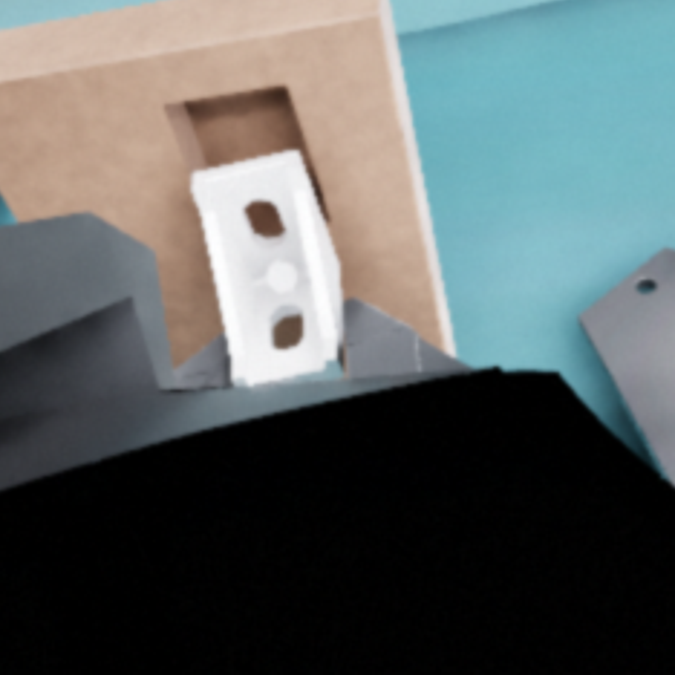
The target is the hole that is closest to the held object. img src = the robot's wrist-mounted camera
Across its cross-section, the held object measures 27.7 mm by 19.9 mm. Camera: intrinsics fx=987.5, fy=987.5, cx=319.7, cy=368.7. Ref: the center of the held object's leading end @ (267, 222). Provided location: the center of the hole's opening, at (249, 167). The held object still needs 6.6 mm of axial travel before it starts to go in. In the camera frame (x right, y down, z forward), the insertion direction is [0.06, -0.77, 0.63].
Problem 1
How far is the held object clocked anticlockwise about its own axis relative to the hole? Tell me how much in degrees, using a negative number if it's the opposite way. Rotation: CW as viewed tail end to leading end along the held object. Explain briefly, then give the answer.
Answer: Across its leading end, its midline runs from (215, 234) to (321, 210)
Matched to the hole, that would run from (214, 233) to (321, 211)
So it's rolled about 2° anticlockwise
=> 2

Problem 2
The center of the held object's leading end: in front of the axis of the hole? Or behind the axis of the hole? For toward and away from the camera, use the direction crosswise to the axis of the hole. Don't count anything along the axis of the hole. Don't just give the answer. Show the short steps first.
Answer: Leading end at (267, 222), hole at (249, 167)
Gap along the axis ≈ 6.6 mm
Pushed straight in, it lands at (271, 197)
Its miss has a component of 26.7 px away from the viewer
Scale that way ≈ 4.27 px/mm
Offset = 26.7 / 4.27 = 6.3 mm
=> behind

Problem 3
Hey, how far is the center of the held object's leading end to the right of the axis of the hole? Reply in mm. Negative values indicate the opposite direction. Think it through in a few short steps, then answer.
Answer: Leading end at (267, 222), hole at (249, 167)
Gap along the axis ≈ 6.6 mm
Pushed straight in, it lands at (271, 197)
Its miss has a component of 26.1 px to the right
Scale that way ≈ 5.57 px/mm
Offset = 26.1 / 5.57 = 4.7 mm
=> 4.7

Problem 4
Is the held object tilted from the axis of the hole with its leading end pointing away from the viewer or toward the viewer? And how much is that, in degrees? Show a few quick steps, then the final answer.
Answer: If it were straight, the held object would be seen about 43° from end-on
It's seen about 39° from end-on
Its tail end leans 43 - 39 = 4° toward the viewer, so its leading end points away from the viewer
=> away, 4 degrees

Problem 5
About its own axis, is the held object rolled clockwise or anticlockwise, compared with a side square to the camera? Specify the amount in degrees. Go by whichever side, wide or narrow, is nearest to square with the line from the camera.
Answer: anticlockwise, 17 degrees

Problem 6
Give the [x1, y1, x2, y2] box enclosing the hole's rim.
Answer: [159, 84, 331, 238]

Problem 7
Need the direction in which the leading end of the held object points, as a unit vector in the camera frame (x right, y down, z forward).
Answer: [-0.04, -0.74, 0.67]

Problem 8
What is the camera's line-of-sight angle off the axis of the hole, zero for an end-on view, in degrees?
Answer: 40 degrees
